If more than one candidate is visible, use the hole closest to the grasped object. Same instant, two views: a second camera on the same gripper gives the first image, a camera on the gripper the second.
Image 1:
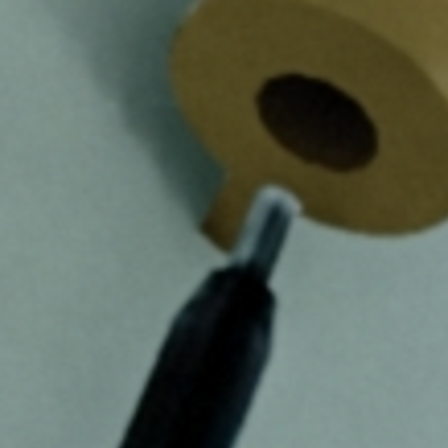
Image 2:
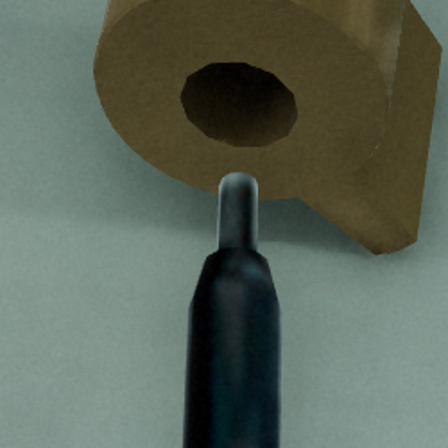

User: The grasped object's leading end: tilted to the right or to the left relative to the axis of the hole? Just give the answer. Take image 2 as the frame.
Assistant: Left
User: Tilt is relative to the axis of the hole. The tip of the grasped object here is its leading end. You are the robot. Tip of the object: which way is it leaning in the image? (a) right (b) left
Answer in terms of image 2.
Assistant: b
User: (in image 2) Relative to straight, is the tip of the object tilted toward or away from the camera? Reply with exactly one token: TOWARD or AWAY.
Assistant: AWAY
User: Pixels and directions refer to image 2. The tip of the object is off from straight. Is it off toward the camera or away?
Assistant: away
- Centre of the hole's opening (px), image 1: [316, 124]
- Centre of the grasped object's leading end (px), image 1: [277, 200]
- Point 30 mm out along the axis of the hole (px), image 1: [192, 329]
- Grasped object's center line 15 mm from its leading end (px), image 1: [229, 318]
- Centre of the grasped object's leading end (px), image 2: [238, 185]
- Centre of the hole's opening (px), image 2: [239, 106]
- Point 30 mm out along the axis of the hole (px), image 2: [196, 327]
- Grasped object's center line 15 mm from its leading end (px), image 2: [235, 294]
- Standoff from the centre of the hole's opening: 10 mm
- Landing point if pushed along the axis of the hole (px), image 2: [252, 112]
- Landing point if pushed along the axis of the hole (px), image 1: [316, 135]
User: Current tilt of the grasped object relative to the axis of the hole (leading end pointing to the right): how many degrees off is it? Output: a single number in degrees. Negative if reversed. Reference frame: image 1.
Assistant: -8
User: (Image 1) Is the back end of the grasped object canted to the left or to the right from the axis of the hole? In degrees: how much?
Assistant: 8° right
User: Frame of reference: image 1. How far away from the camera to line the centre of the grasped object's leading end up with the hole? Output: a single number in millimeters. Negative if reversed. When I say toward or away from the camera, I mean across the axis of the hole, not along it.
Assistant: -2
